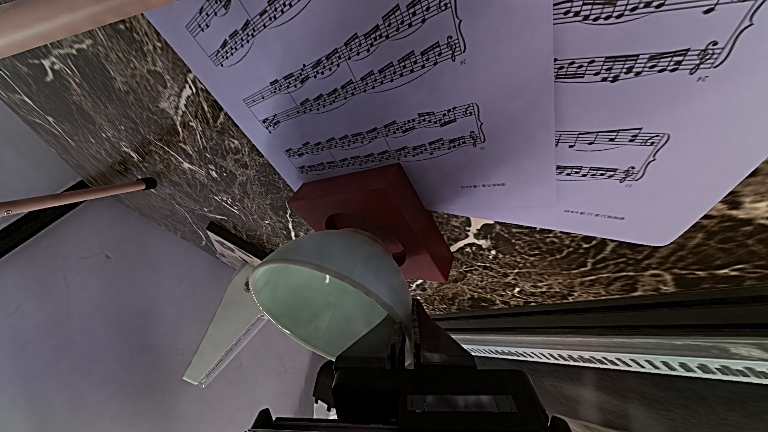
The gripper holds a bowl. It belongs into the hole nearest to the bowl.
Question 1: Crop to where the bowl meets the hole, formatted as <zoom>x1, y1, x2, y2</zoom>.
<zoom>320, 160, 510, 350</zoom>
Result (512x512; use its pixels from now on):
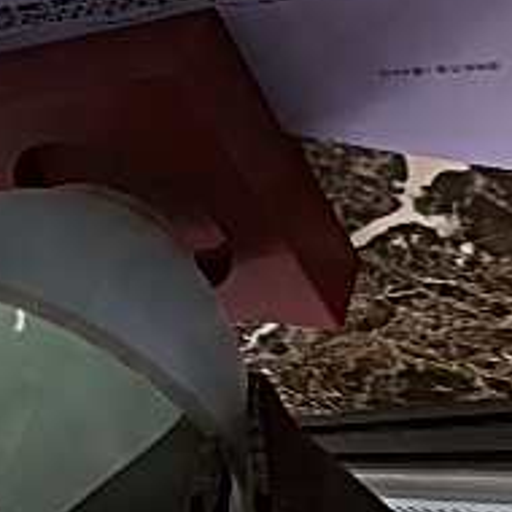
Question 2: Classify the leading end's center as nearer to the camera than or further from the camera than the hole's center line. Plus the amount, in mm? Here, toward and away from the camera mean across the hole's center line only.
Further, 1.0 mm
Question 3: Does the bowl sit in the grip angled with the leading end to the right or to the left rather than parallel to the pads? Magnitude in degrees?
Right, 14°
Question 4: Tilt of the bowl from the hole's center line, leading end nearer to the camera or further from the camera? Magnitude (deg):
Further, 12°
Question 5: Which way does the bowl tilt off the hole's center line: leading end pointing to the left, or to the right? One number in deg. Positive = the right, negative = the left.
-1
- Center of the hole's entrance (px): [119, 225]
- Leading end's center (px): [110, 253]
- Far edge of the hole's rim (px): [97, 267]
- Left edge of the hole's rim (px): [12, 168]
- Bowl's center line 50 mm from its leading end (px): [38, 396]
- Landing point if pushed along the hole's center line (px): [123, 228]
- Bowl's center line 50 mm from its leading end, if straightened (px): [29, 407]
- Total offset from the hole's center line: 1.9 mm
